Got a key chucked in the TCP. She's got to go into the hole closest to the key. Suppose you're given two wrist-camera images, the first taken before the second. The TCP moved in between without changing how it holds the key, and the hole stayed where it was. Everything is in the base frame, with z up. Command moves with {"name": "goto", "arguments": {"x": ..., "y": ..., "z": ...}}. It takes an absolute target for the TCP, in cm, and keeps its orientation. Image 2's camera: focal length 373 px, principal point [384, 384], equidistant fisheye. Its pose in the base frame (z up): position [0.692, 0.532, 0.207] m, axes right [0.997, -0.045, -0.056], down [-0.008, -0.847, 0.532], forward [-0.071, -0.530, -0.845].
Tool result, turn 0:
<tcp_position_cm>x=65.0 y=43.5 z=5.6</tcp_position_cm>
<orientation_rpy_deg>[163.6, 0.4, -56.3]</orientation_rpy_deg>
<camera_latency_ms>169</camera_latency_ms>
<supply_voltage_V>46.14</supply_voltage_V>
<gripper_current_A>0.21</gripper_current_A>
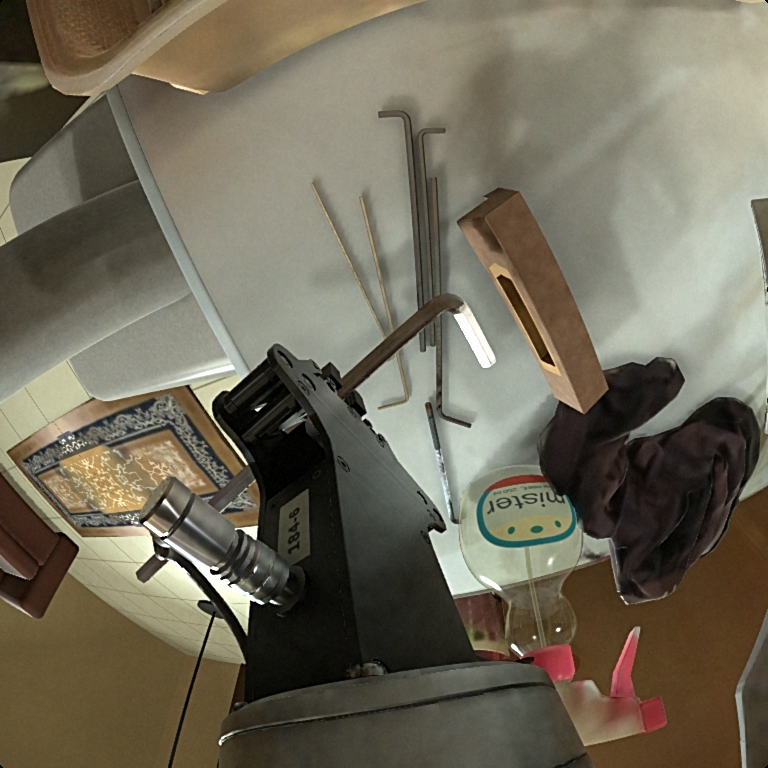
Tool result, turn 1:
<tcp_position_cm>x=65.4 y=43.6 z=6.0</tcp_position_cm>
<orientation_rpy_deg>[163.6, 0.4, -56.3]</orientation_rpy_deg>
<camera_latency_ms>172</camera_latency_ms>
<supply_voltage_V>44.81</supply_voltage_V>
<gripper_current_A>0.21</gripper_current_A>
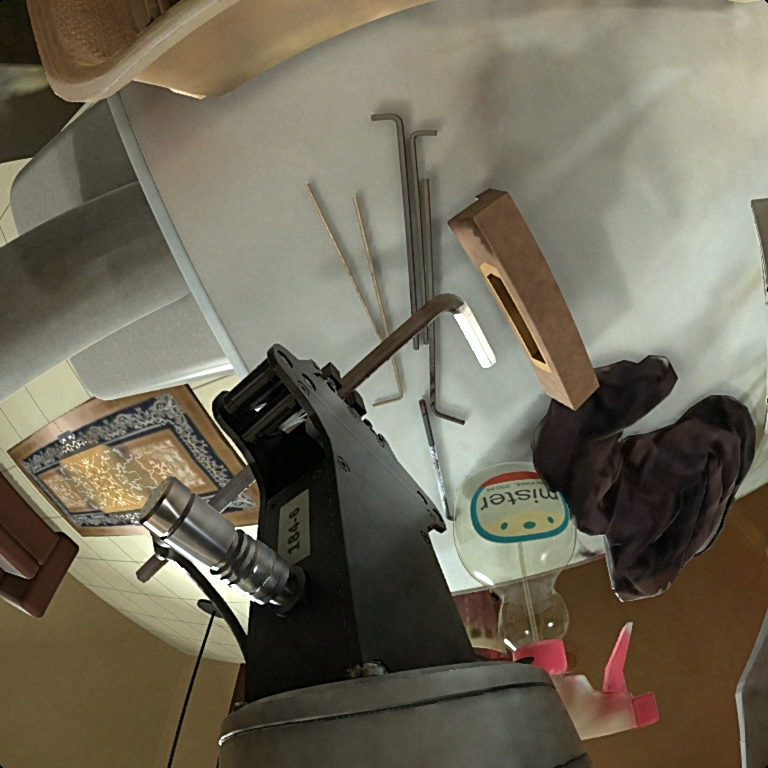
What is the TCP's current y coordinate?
43.6 cm
